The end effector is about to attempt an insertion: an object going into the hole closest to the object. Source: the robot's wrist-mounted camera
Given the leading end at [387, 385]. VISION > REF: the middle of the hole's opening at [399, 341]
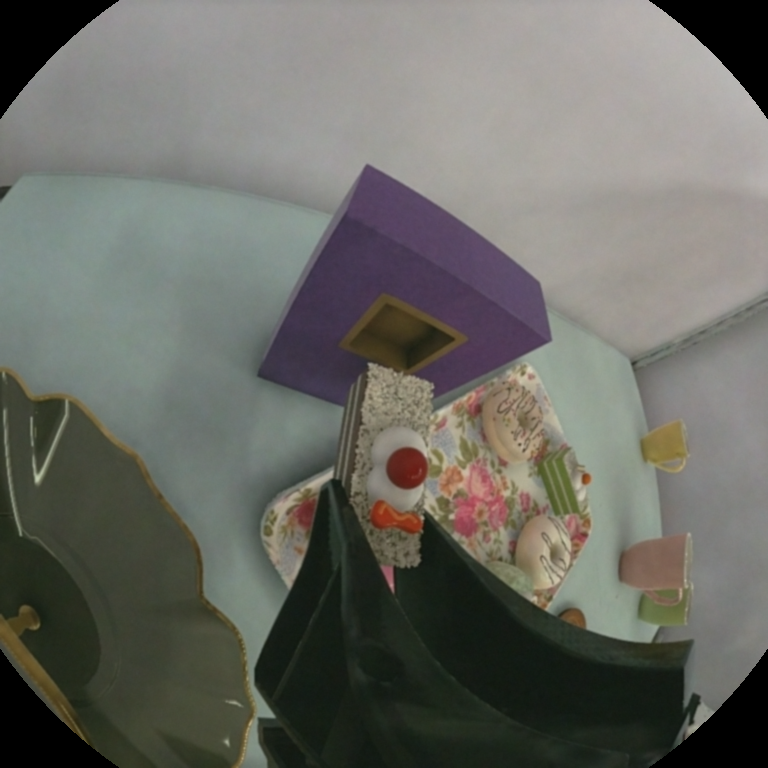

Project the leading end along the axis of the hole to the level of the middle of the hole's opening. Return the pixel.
[391, 357]

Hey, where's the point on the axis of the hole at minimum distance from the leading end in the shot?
[395, 370]

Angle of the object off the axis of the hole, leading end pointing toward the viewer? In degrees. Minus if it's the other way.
-0.6

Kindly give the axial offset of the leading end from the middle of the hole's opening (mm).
14.0 mm

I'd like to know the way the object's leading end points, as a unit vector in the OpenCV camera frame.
[0.10, -0.88, 0.46]

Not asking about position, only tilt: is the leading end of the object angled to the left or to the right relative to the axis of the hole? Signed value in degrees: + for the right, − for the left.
-1.7

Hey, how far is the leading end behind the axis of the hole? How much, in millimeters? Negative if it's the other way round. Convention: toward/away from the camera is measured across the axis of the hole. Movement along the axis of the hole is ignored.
+13.9

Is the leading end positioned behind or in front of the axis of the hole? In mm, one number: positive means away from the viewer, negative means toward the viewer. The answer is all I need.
+13.9

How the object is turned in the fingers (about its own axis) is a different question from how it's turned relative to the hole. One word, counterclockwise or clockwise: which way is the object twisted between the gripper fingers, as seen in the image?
counterclockwise

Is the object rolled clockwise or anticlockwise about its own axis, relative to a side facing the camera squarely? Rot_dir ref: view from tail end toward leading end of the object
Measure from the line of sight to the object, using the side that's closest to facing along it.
clockwise

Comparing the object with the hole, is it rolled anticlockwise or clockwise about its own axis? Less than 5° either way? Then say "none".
anticlockwise

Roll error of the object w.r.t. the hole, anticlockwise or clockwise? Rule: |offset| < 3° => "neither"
anticlockwise

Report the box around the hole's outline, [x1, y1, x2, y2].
[345, 302, 457, 370]
